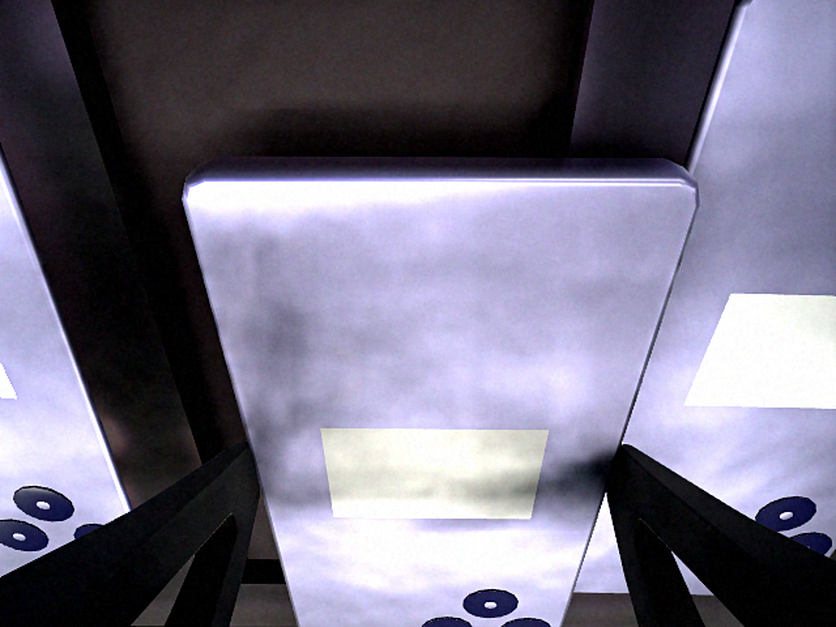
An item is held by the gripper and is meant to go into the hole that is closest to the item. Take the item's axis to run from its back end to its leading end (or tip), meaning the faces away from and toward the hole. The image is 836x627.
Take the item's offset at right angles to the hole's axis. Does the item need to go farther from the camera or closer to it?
Closer to the camera, by 25 mm.

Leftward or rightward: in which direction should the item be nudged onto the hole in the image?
Leftward

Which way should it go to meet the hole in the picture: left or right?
Left
